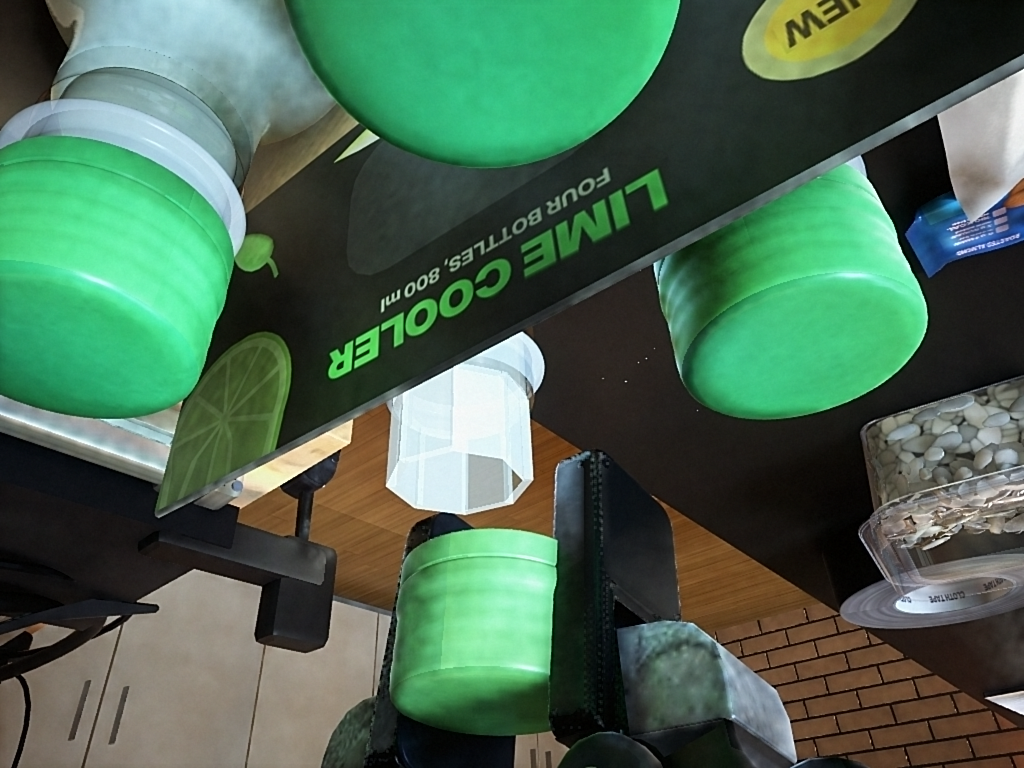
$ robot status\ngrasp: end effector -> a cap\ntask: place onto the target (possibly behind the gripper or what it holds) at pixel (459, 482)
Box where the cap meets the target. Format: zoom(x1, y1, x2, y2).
zoom(320, 380, 700, 760)
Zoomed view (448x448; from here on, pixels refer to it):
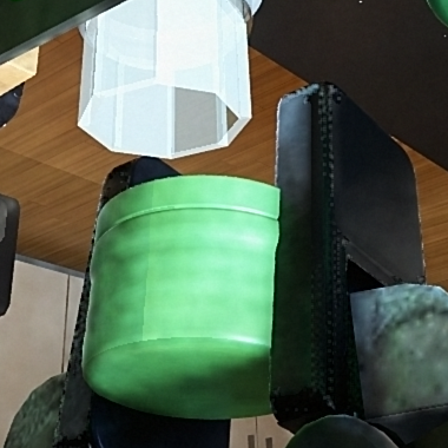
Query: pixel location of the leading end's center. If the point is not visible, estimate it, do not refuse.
(209, 230)
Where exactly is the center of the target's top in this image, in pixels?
(164, 121)
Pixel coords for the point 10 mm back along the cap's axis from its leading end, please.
(205, 316)
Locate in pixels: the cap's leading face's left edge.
(97, 226)
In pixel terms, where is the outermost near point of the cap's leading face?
(212, 174)
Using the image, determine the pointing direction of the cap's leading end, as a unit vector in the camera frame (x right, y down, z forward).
[0.02, -0.75, 0.66]
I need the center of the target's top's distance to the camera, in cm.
10.3 cm
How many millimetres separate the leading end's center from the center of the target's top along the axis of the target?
12.2 mm
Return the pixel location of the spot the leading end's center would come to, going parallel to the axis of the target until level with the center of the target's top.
(206, 135)
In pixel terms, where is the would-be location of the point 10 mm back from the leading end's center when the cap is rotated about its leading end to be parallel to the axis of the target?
(211, 319)
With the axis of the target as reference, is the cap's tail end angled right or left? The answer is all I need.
Left
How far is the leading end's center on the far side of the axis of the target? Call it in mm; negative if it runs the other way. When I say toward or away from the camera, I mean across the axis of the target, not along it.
+3.9
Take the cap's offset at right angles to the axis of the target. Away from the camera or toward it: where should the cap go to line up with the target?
Toward it
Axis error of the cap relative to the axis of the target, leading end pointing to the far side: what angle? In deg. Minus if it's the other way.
+5.4
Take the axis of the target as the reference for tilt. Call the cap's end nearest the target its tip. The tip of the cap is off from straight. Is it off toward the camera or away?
away
